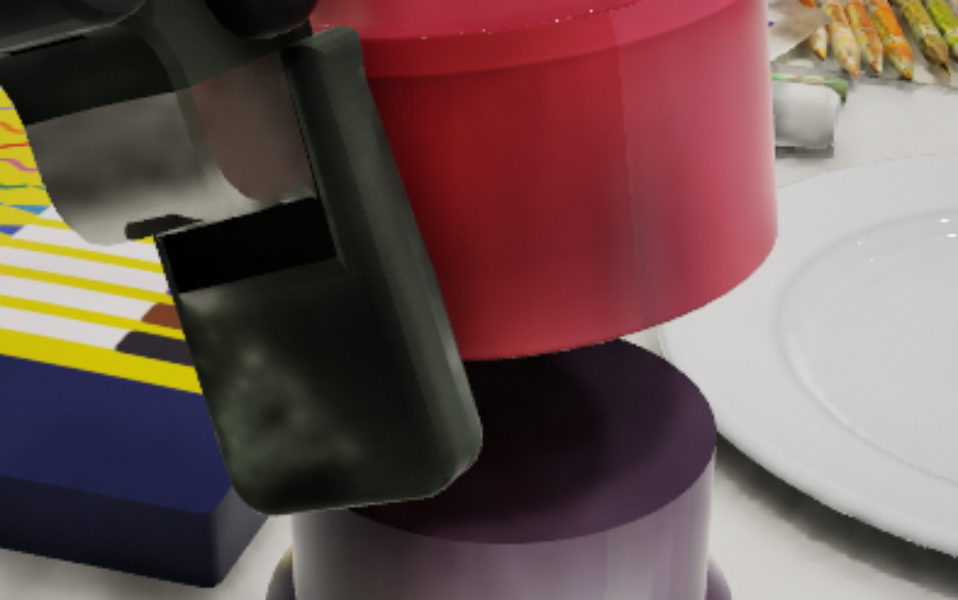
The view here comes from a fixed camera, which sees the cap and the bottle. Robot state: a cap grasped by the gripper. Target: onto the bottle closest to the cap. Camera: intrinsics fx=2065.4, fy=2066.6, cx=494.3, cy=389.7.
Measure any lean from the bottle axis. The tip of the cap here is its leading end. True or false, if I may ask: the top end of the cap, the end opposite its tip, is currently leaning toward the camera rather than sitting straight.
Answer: False
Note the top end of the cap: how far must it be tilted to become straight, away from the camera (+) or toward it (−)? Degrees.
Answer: -4.8°
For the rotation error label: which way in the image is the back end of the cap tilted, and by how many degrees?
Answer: Left, 7.0°
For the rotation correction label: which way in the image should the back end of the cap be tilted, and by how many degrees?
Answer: Right, 7.0°
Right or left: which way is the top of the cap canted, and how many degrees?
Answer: Left, 7.0 degrees
